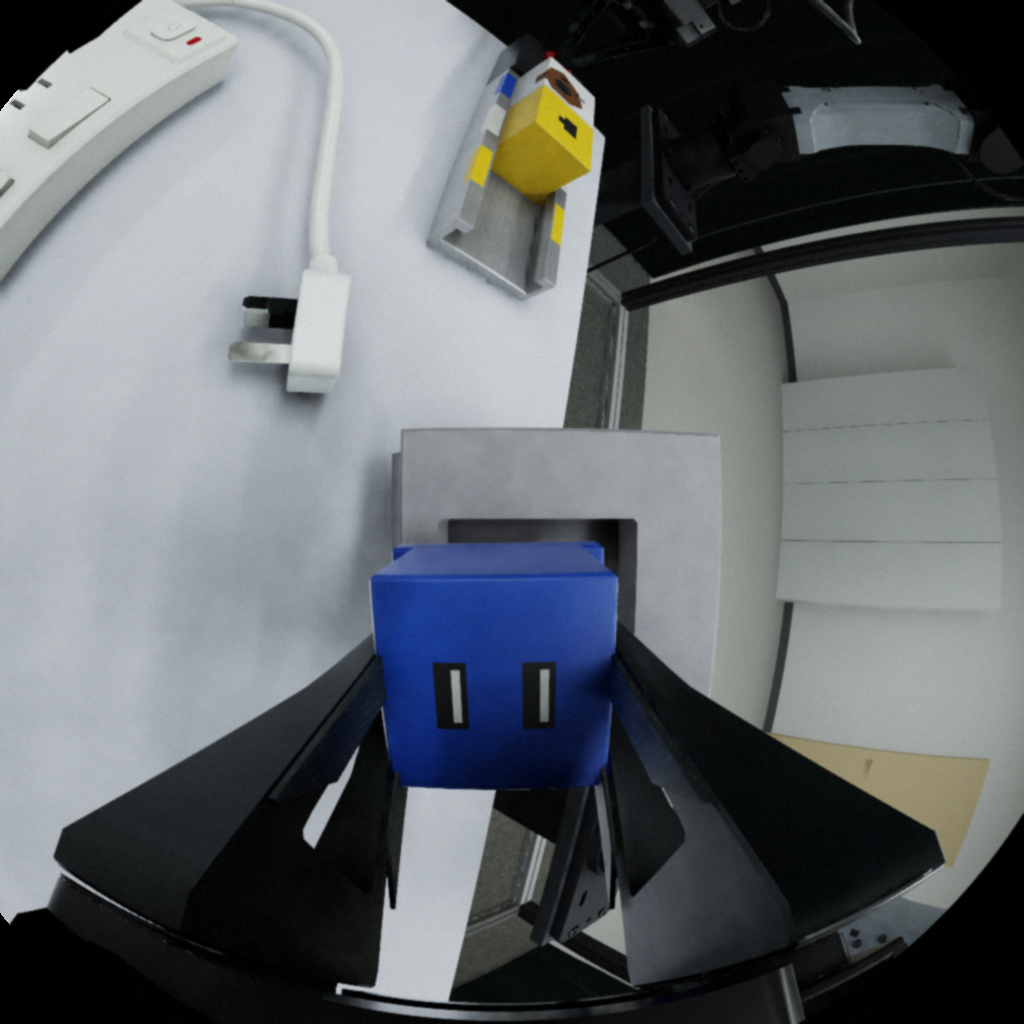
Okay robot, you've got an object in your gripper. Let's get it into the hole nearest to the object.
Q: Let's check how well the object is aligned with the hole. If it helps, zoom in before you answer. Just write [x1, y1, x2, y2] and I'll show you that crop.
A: [300, 410, 760, 870]
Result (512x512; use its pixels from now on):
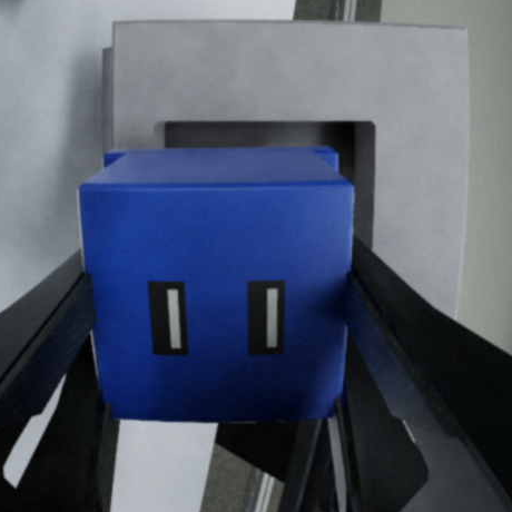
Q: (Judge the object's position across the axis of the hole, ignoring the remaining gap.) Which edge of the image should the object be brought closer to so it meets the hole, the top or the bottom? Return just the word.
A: top
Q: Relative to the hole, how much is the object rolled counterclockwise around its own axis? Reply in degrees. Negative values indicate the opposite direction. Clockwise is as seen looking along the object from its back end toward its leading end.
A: 1
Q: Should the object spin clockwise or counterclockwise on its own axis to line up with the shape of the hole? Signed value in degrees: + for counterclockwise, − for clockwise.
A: -1
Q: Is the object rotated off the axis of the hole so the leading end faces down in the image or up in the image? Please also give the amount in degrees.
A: Up, 3 degrees
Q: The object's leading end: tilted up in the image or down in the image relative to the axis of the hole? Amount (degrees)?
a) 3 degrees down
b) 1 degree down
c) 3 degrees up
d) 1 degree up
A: c
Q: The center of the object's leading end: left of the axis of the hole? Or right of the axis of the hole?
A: Left
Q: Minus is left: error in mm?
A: -11.0 mm
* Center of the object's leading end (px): (222,239)
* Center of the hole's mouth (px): (265,216)
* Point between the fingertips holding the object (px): (219,259)
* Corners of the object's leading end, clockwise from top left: (109,148), (331,145), (326,317), (121,319)
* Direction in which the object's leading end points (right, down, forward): [-0.01, -0.06, 1.00]
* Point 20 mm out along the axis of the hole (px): (272,235)
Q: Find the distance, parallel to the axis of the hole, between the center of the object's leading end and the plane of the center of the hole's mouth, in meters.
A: Hard to tell from nearly end-on: roughly 0.0000 to 0.0120 m. A look from the side would help.
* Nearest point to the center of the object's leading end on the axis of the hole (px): (266,218)
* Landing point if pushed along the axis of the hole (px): (222,236)
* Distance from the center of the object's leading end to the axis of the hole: 0.0122 m
